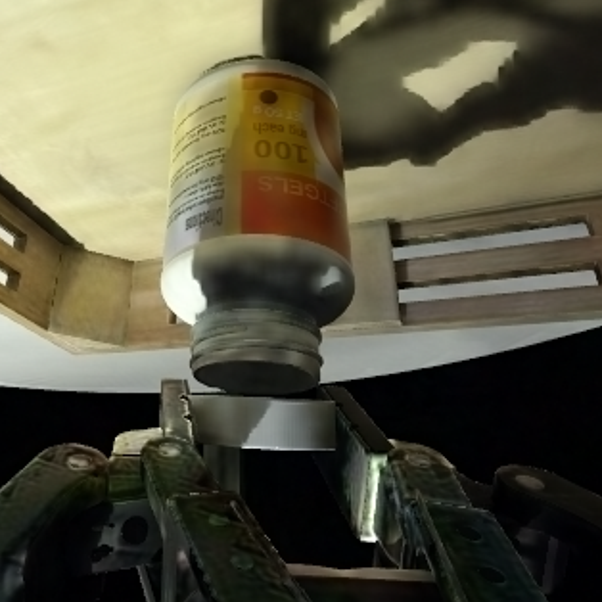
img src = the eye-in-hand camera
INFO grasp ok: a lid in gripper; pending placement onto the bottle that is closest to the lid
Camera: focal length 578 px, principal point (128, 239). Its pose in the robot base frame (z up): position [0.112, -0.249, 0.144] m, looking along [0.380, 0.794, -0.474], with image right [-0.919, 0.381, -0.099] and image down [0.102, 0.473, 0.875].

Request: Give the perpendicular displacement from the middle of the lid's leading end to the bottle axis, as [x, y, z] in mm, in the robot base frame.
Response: [0.9, 3.0, 0.0]
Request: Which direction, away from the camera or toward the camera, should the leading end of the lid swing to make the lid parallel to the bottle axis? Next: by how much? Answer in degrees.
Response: Away, 13°
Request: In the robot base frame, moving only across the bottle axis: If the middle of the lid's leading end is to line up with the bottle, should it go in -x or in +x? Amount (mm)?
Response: +x, 1 mm
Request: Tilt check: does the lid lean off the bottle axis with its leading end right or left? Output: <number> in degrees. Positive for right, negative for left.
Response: 0
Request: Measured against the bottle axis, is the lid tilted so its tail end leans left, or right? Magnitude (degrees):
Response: 0°
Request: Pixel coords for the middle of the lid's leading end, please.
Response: (256, 398)
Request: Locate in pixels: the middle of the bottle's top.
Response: (255, 379)
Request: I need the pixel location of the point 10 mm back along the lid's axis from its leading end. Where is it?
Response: (256, 437)
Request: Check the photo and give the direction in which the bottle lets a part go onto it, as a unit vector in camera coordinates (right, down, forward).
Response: [0.10, -0.87, 0.47]
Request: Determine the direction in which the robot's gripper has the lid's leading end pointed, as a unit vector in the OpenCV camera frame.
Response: [0.04, -0.96, 0.27]
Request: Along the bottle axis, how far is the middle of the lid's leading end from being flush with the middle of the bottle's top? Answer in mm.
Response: 6 mm
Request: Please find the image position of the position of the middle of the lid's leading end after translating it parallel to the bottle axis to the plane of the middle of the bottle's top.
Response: (256, 375)
